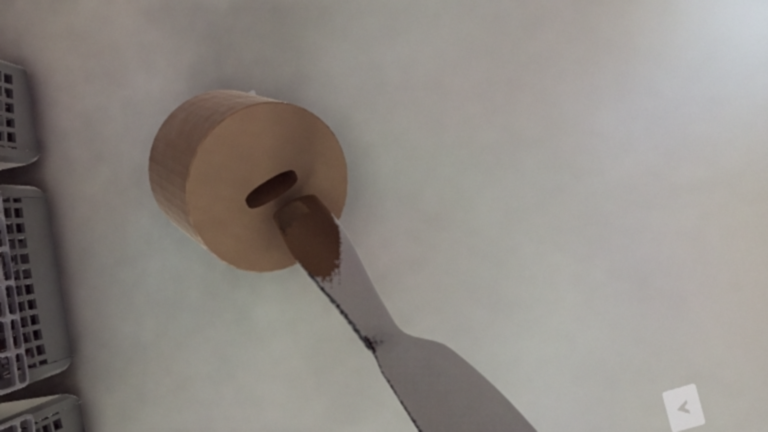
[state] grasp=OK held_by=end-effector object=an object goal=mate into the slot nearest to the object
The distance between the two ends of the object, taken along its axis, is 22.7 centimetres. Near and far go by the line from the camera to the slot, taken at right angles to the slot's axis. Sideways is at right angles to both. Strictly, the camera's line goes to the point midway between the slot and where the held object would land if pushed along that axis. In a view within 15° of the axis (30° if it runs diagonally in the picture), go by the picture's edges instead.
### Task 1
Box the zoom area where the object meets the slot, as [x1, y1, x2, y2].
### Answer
[200, 80, 420, 300]
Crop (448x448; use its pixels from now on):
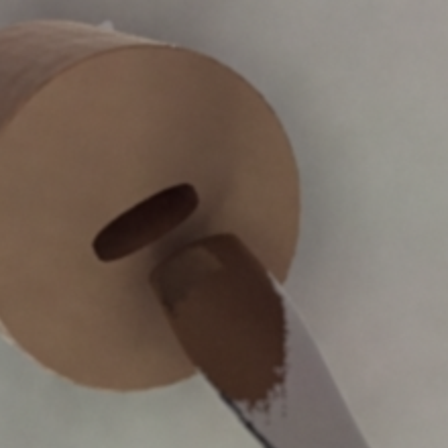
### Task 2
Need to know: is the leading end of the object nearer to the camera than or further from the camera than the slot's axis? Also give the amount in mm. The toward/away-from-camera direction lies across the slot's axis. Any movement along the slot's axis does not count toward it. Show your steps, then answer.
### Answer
Leading end at [190, 256], slot at [146, 222]
Gap along the axis ≈ 3.5 mm
Pushed straight in, it lands at [182, 252]
Its miss has a component of 46.0 px further from the camera
Scale that way ≈ 4.88 px/mm
Offset = 46.0 / 4.88 = 9.4 mm
So: 9.4 mm further
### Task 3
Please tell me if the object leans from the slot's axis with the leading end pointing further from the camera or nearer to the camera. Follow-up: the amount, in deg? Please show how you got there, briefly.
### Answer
Leading end at [190, 256]
50 mm back along its center line: [256, 351]
If it were straight, that would be at [320, 321]
The difference has a component of 39.9 px nearer to the camera
At about 5.38 px/mm, that's 39.9 / 5.38 = 7.4 mm
Its back end leans asin(7.4 / 50) = 9° that way, so its leading end points further from the camera
So: 9 degrees further
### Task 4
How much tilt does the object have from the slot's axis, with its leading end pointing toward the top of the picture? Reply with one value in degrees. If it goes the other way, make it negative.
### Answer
10
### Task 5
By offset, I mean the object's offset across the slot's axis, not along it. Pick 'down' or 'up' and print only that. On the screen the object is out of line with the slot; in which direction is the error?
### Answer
down
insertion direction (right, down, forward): [-0.51, -0.22, 0.83]
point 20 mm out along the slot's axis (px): [191, 244]
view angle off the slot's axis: 25 degrees
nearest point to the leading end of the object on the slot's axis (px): [154, 226]
